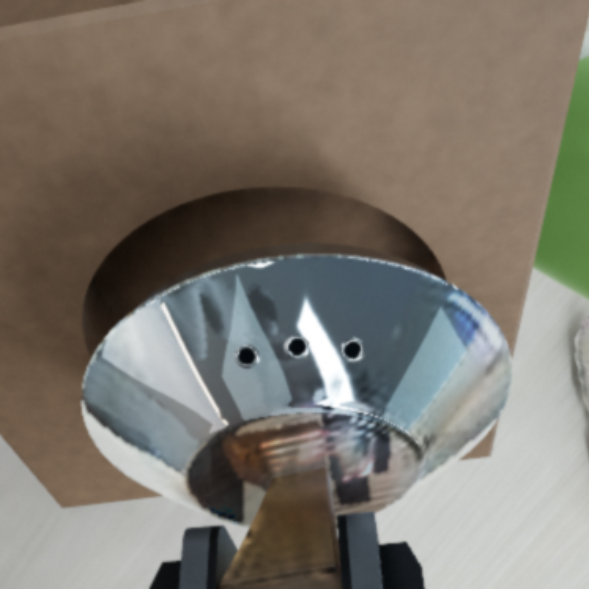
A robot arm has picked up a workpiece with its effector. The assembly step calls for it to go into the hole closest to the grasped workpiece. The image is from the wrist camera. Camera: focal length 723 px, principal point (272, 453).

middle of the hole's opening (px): (267, 338)
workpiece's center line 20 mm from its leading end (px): (302, 473)
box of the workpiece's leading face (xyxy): [107, 241, 480, 478]
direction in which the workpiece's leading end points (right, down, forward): [-0.06, -0.84, 0.53]
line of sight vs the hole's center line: 49 degrees

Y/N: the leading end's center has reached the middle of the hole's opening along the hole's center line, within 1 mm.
no
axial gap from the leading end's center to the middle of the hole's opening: 23.4 mm
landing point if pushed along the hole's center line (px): (286, 297)

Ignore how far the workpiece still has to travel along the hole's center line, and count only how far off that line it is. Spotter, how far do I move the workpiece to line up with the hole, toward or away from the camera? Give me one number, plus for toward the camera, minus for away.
-12.7 mm

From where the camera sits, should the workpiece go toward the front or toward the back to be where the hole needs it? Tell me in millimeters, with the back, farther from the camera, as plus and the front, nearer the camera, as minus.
+12.7 mm
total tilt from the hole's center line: 0 degrees
